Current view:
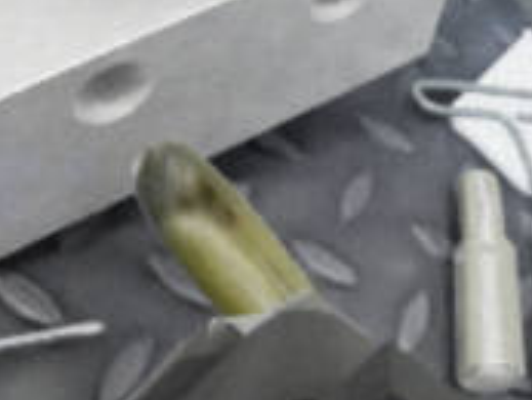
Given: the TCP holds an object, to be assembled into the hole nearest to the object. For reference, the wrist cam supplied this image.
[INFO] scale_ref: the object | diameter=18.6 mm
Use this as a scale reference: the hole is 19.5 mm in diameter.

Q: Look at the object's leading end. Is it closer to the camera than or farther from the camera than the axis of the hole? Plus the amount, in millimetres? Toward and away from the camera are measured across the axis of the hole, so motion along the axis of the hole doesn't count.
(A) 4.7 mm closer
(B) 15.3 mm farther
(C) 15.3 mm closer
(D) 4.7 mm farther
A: D
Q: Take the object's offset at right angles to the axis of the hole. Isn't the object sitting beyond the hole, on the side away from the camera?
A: Yes
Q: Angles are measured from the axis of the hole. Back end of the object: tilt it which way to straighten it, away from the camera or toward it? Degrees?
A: Toward the camera, 3°
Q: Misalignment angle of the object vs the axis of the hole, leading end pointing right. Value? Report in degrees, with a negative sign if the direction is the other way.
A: -7
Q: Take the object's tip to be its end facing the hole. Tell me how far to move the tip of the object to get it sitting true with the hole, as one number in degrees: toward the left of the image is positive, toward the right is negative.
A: -7°
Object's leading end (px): [151, 156]
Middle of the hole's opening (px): [115, 93]
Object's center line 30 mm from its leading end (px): [239, 264]
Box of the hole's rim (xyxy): [72, 60, 156, 124]
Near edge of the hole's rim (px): [101, 70]
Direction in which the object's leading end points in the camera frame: [-0.63, -0.69, 0.36]
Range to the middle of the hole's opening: 18.5 cm
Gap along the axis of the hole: 15.0 mm
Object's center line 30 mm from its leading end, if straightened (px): [221, 273]
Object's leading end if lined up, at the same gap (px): [146, 146]
